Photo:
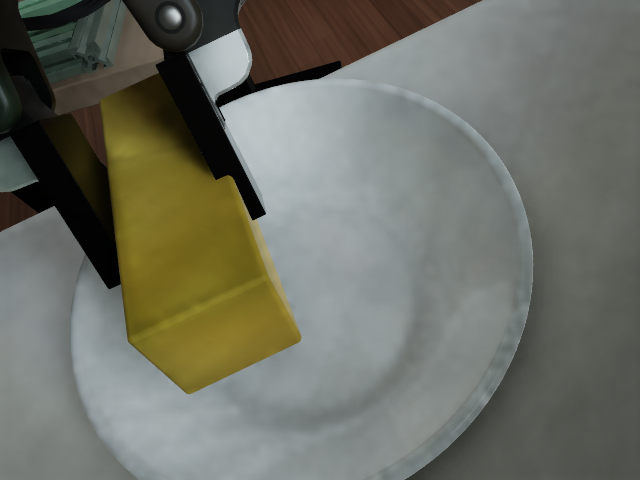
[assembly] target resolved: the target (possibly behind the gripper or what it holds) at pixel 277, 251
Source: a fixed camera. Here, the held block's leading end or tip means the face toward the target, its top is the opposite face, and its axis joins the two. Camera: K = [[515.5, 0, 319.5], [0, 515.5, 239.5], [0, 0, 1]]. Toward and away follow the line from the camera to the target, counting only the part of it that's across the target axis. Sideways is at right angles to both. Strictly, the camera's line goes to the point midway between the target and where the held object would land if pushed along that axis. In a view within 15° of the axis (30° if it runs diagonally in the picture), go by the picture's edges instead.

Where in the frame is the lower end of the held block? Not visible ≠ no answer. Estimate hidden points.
(208, 238)

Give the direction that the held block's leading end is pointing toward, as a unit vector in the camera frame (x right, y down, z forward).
[0.25, 0.58, 0.78]

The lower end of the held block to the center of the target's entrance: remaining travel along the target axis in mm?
12.5 mm

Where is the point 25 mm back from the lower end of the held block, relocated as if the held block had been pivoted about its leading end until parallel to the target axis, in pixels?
(160, 182)

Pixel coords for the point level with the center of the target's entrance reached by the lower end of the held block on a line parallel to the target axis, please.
(228, 260)

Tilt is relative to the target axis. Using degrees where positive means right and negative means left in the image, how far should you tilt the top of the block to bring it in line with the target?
-3.4°

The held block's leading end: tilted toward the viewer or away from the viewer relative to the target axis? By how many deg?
Toward, 2.6°

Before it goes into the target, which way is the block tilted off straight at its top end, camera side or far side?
Far side

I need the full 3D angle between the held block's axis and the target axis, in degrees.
4.3°
